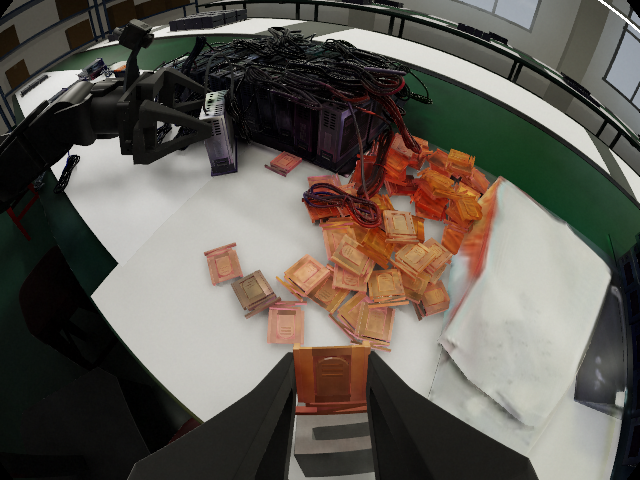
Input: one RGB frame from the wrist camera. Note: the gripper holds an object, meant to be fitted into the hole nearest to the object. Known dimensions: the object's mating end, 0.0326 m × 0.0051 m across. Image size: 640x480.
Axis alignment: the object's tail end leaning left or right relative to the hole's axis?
Right

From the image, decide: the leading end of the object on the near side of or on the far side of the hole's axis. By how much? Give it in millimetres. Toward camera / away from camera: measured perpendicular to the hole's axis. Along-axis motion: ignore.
Far side, 2.4 mm

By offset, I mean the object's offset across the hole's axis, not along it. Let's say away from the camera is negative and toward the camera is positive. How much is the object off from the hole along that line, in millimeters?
-2.4 mm

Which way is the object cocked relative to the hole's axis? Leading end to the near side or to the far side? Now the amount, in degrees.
Near side, 9°
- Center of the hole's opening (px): [349, 431]
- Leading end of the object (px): [332, 411]
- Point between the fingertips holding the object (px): [330, 363]
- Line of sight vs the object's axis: 44°
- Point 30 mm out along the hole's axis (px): [345, 395]
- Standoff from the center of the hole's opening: 16.0 mm
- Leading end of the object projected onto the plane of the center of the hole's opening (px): [335, 429]
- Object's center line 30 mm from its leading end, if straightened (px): [324, 367]
